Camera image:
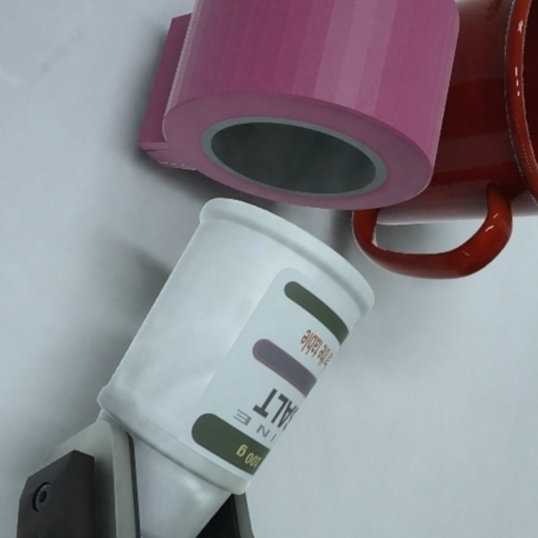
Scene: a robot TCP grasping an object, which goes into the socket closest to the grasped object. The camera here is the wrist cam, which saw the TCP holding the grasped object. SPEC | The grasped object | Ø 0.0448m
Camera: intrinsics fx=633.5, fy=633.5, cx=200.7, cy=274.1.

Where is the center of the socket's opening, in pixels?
(291, 161)
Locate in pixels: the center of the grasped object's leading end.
(289, 252)
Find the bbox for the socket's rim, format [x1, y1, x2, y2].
[210, 122, 376, 193]
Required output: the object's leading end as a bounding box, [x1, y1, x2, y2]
[209, 193, 375, 305]
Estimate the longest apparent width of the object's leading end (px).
195 px
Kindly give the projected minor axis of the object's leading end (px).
52 px
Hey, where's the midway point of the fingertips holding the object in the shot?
(152, 463)
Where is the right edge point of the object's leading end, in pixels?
(374, 303)
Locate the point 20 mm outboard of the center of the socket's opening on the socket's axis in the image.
(275, 230)
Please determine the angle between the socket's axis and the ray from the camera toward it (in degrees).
68.0°
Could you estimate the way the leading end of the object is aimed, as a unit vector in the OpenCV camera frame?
[0.55, -0.82, 0.16]
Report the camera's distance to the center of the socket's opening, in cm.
17.8 cm
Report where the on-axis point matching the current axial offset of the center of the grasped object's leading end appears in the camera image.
(267, 266)
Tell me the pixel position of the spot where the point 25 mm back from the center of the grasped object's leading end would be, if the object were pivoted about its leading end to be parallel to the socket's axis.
(266, 357)
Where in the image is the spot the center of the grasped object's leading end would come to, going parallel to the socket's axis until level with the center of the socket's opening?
(315, 133)
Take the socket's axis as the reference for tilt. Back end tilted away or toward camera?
toward
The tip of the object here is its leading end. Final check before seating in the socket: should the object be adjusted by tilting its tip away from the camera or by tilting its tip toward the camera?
It should be adjusted by tilting its tip 1.7° toward the camera.
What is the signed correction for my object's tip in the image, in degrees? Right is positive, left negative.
-19.6°
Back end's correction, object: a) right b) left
a
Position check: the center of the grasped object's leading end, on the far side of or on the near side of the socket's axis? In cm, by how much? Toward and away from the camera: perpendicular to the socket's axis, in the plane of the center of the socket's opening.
near side, 2.07 cm
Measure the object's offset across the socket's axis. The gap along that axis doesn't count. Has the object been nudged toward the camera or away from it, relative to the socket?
Toward it
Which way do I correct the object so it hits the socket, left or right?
left
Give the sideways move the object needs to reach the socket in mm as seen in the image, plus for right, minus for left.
-4.5 mm
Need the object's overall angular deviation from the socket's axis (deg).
19.7°
